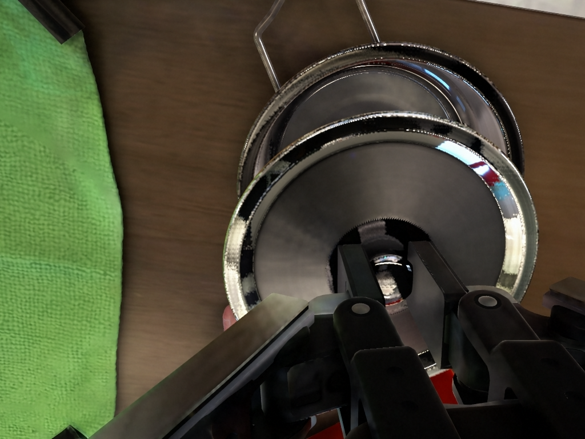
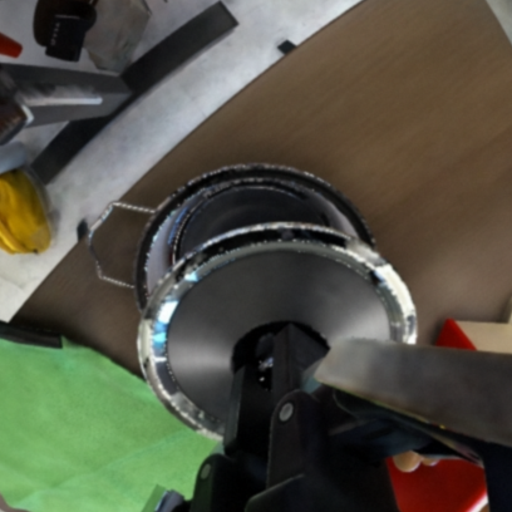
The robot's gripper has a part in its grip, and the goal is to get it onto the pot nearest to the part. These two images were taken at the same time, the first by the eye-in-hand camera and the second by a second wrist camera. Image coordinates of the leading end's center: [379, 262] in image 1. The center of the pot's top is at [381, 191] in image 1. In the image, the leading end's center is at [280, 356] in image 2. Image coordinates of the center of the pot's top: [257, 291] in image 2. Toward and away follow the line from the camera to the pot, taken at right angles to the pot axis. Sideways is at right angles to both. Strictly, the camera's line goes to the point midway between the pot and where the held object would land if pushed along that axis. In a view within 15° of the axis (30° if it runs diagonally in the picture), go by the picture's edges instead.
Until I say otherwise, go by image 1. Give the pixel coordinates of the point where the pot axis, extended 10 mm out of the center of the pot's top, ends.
[387, 203]
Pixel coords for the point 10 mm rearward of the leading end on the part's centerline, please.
[386, 279]
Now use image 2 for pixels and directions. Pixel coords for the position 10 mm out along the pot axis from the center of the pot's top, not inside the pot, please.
[258, 305]
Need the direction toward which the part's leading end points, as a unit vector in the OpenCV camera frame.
[-0.05, -0.32, 0.94]
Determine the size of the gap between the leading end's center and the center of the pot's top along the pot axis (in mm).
25
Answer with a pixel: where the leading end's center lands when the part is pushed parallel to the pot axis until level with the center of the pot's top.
[275, 317]
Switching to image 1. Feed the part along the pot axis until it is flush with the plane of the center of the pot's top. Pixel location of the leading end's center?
[367, 226]
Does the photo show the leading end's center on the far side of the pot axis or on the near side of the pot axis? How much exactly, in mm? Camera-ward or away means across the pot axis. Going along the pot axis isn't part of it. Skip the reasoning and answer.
11 mm to the far side
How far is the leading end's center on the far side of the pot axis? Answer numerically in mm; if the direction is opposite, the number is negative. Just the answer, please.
11
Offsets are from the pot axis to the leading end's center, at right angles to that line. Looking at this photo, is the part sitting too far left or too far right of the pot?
It's sitting too far left.
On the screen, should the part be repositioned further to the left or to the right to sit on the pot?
It should be repositioned further to the right.
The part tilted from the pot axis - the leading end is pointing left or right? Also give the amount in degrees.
1° left
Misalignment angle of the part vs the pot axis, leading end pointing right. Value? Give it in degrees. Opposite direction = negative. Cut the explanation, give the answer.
-1
